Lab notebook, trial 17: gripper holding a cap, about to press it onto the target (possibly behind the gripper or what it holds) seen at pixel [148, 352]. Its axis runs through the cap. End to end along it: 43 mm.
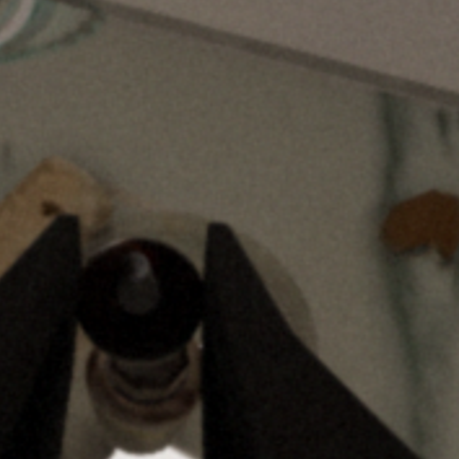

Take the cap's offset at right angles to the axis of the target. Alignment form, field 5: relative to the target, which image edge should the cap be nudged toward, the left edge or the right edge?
Right edge
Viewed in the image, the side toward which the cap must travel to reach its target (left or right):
Right
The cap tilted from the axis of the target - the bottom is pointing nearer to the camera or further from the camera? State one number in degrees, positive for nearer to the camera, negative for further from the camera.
-11
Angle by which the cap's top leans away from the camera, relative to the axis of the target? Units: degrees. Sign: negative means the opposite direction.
-11
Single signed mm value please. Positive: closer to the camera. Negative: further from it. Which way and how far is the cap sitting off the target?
-4
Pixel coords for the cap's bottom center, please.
(141, 309)
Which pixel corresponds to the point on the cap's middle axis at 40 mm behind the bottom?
(134, 268)
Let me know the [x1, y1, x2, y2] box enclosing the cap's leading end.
[83, 254, 199, 366]
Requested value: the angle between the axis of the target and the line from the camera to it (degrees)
15°
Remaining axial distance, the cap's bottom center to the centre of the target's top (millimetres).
Can't tell exactly when looking along the axis: roughly 10 to 25 mm. A side view would settle it.
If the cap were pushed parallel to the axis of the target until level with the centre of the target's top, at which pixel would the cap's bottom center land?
(140, 332)
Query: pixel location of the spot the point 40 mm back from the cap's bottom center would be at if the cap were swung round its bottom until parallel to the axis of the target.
(144, 209)
